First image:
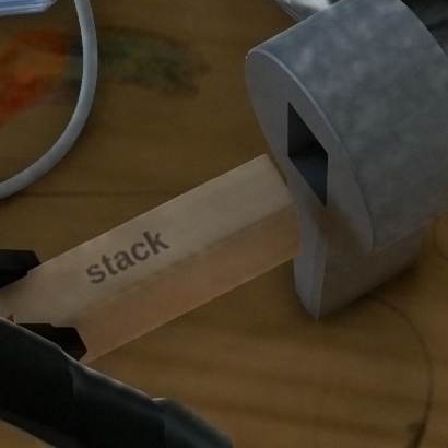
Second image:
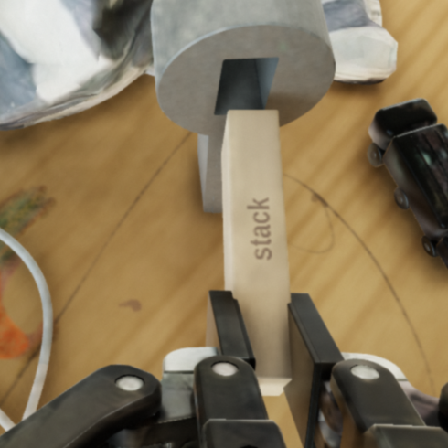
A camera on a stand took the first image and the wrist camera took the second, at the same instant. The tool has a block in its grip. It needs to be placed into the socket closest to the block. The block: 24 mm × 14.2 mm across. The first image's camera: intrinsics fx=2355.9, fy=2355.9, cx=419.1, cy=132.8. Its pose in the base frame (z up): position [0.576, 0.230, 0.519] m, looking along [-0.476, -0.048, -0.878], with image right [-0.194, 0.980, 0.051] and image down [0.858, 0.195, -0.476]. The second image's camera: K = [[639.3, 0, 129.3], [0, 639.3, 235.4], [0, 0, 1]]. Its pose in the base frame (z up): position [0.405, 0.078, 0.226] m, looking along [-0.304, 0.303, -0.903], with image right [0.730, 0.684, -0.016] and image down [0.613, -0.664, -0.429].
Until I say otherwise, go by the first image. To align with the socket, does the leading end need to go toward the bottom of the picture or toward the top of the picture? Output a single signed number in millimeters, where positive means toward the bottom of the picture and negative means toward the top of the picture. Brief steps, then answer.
Leading end at [284, 203], socket at [307, 155]
Gap along the axis ≈ 6.9 mm
Pushed straight in, it lands at [311, 188]
Its miss has a component of 30.7 px toward the bottom of the picture
Scale that way ≈ 4.68 px/mm
Offset = 30.7 / 4.68 = 6.6 mm
Answer: -6.6
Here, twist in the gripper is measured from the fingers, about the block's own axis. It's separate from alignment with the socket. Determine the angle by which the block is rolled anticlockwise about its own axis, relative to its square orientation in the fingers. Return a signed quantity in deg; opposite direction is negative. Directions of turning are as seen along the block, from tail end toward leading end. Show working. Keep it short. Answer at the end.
Across its leading end, its midline runs from [269, 178] to [300, 229]
Square in the fingers, that would run from [269, 177] to [300, 229]
So it's rolled about 2° anticlockwise
Answer: +2
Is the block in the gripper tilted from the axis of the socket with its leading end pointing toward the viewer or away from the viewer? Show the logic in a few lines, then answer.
Leading end at [284, 203]
50 mm back along its center line: [74, 309]
If it were straight, that would be at [82, 320]
The difference has a component of 2.4 px away from the viewer
At about 0.72 px/mm, that's 2.4 / 0.72 = 3.3 mm
Its tail end leans asin(3.3 / 50) = 4° that way, so its leading end points toward the viewer
Answer: Toward
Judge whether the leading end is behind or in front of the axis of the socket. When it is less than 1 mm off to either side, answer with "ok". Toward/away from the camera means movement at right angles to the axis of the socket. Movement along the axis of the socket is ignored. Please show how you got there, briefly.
The first image: leading end at [284, 203], socket at [307, 155]
The second image: leading end at [248, 131], socket at [244, 87]
Let g be the gap along the axis, d the offset away from the first image's camera, and s the offset downward in the first image
s ≈ 6.6 mm
In the first image it looks 9.3 mm out along the axis: 0.96 g + 0.26 d = 9.3
In the second image it looks -0.9 mm across the axis (right is positive): -0.6 d + 0.8 s = -0.9
Solving: g = 6.9 mm, d = 10.3 mm
Answer: Behind
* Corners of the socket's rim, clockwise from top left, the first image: [287, 99], [328, 153], [326, 208], [287, 156]
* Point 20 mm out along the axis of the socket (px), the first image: [227, 201]
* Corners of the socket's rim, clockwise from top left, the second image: [223, 59], [279, 56], [263, 113], [213, 115]
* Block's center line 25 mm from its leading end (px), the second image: [251, 207]
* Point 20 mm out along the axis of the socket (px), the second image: [253, 146]
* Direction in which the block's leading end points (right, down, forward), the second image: [0.03, -0.92, 0.39]
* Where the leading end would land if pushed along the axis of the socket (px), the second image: [245, 112]
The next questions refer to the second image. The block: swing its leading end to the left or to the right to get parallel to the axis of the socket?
Left
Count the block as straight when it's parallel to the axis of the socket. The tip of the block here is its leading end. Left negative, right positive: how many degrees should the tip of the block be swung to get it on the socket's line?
-5°
